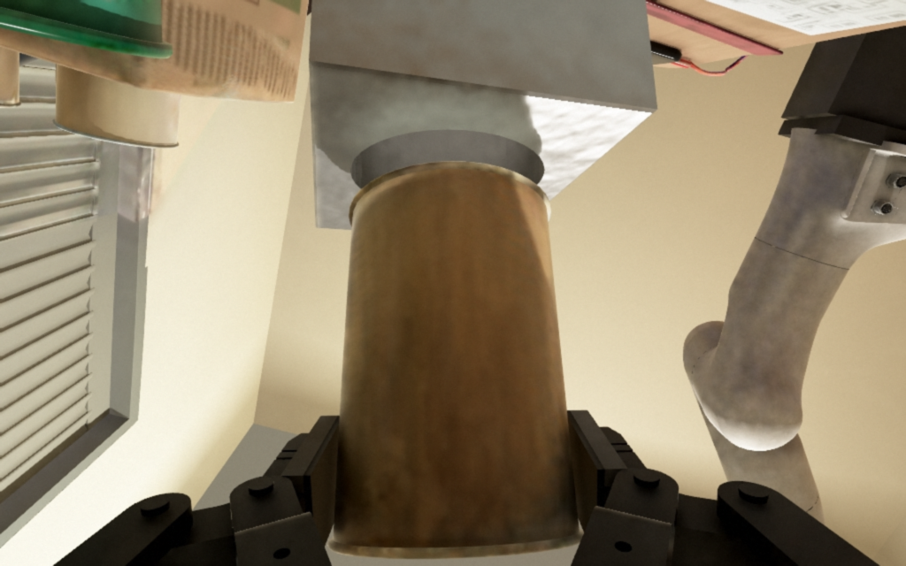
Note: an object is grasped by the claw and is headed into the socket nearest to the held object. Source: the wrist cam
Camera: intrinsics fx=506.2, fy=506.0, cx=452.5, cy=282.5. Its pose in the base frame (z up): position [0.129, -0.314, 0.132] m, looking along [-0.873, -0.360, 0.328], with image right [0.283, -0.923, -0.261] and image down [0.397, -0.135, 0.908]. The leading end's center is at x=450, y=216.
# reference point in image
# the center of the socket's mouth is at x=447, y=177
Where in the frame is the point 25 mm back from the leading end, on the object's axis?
x=452, y=286

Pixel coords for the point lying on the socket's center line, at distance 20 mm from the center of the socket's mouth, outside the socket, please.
x=448, y=231

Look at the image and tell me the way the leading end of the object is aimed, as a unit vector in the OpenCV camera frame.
[-0.03, -0.93, 0.36]

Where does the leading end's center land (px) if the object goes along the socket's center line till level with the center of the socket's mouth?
x=449, y=170

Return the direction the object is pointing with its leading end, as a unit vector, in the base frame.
[-0.70, 0.02, -0.72]

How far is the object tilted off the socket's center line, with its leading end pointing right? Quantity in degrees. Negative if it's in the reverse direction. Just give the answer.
-1

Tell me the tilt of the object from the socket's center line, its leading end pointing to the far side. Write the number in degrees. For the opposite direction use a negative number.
9

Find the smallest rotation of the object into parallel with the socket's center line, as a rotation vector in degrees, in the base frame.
[2, -9, -2]

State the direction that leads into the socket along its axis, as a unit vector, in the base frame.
[-0.58, 0.07, -0.81]

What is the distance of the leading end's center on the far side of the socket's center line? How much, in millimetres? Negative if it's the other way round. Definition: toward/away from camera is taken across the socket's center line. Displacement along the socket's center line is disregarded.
-5

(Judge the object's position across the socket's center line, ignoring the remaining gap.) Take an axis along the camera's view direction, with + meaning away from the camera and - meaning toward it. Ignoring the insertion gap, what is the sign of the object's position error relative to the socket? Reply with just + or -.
-

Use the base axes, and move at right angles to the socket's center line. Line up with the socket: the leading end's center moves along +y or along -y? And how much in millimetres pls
1 mm -y
